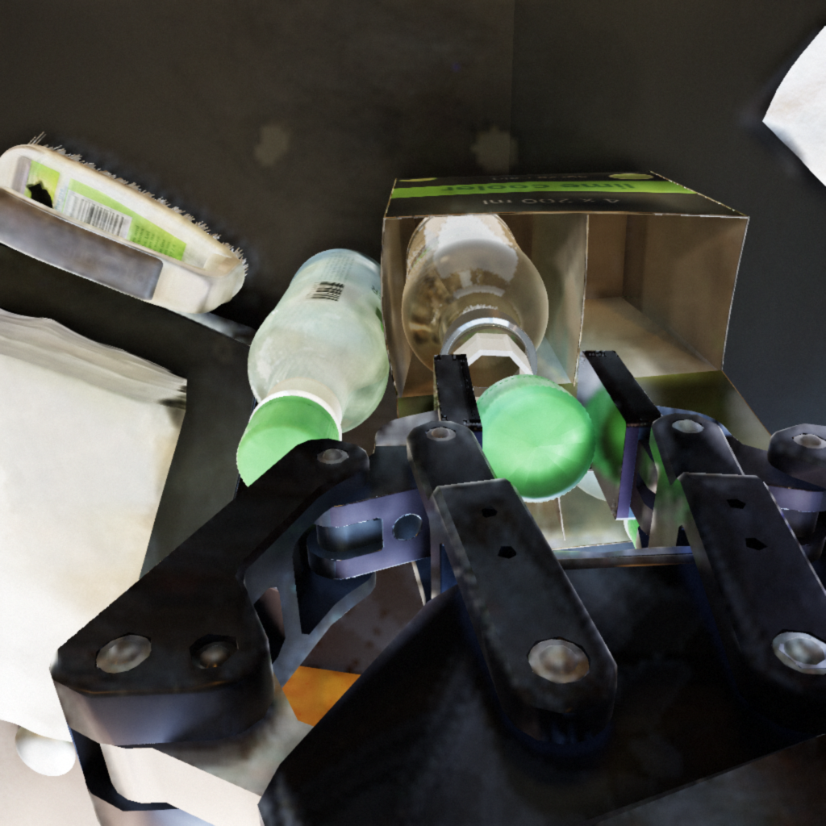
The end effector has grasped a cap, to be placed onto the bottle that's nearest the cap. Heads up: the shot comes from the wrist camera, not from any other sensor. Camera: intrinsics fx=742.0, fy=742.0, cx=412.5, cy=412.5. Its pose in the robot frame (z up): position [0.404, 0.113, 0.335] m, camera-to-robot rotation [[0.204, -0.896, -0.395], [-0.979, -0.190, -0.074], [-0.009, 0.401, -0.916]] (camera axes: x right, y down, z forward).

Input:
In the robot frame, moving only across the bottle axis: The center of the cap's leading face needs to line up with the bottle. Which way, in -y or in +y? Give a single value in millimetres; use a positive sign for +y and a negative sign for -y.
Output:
6.4

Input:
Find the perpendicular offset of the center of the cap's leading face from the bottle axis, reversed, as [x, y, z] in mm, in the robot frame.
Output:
[2.6, 6.4, 0.0]

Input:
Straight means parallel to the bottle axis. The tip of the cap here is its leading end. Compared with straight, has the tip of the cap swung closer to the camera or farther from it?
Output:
farther

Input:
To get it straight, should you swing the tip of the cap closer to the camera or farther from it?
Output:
closer

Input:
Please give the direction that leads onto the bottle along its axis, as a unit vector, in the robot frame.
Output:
[0.00, 0.00, -1.00]

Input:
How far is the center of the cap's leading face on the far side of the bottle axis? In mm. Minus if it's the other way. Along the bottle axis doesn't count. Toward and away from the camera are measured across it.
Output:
5.3

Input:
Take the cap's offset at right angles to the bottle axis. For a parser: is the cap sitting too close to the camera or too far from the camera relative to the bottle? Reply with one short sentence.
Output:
It is too far from the camera.

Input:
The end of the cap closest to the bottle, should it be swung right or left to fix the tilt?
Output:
It should be swung right.

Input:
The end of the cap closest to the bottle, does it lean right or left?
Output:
It leans left.

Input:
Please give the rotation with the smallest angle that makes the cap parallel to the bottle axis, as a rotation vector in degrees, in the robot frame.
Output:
[1, -13, 0]
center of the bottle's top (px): [492, 387]
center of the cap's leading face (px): [523, 429]
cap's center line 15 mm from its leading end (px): [535, 444]
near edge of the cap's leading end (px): [508, 376]
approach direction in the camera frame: [0.01, -0.40, 0.92]
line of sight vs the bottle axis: 22.3°
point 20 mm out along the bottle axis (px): [500, 420]

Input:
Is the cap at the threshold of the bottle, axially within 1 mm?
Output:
no
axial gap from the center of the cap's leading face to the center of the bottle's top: 16.7 mm
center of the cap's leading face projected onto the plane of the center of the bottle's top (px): [515, 401]
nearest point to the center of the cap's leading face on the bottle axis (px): [499, 414]
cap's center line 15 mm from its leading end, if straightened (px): [532, 459]
